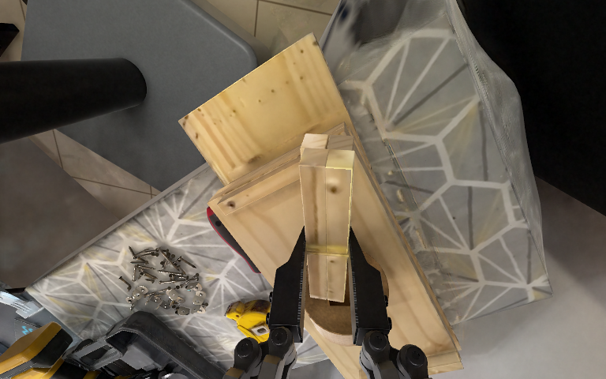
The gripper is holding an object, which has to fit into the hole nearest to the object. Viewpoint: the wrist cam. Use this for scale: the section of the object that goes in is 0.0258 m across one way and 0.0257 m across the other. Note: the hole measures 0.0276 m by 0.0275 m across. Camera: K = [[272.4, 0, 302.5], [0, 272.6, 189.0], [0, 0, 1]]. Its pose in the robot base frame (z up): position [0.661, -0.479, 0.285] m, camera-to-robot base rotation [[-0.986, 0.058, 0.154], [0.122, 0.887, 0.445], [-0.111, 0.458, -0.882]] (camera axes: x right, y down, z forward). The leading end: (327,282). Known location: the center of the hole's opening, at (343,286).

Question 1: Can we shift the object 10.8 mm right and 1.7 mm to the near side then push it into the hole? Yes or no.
No. Tilt the object's back end 7° left and 10° to the near side, pivoting on its leading end. Turn it 7° counterclockwise, as seen from its back end. Then make that move, and push it straight in.
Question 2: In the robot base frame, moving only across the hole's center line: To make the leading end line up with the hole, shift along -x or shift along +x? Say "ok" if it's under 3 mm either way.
-x
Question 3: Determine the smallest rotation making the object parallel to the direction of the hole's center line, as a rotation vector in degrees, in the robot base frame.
[-11, 2, 4]
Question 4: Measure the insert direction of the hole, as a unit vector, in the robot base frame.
[0.00, 0.90, -0.43]
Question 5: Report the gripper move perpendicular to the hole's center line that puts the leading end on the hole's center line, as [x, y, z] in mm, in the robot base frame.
[-10.9, -0.1, -0.1]
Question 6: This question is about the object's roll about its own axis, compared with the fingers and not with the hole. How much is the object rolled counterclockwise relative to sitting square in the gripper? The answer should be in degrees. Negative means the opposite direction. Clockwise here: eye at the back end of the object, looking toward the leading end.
-8
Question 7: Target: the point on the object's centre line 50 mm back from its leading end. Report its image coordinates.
(327,239)
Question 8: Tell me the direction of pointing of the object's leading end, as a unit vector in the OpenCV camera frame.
[0.06, 0.75, 0.66]
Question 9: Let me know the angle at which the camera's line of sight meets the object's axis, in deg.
30°
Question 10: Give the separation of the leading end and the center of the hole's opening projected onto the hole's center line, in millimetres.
7.6 mm
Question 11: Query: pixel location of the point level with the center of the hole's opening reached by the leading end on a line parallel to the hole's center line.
(328,286)
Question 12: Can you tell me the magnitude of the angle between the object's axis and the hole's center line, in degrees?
12°
